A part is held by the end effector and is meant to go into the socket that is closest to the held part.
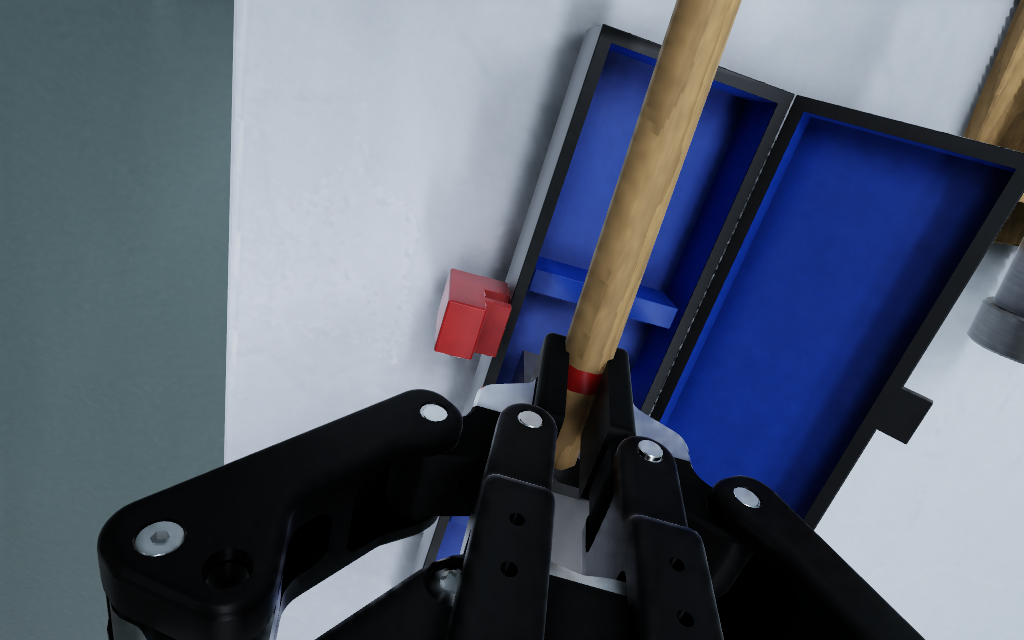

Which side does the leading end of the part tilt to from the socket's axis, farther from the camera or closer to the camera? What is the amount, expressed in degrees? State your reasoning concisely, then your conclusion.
Leading end at (551, 457)
50 mm back along its center line: (610, 285)
If it were straight, that would be at (621, 290)
The difference has a component of 1.0 px farther from the camera
At about 1.01 px/mm, that's 1.0 / 1.01 = 1.0 mm
Its rear end leans asin(1.0 / 50) = 1° that way, so its leading end points closer to the camera
Final answer: Closer, 1 deg

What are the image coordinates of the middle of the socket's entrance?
(567, 468)

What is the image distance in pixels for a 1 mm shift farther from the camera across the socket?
2.0

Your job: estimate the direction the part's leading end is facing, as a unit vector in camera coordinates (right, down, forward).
[-0.27, 0.91, 0.32]

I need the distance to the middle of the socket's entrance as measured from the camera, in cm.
16.7 cm

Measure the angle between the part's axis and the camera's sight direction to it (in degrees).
60 deg

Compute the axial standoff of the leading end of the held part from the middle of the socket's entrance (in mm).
1.2 mm

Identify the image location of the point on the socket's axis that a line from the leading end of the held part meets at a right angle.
(569, 465)

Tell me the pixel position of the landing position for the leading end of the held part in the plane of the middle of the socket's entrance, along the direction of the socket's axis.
(550, 461)
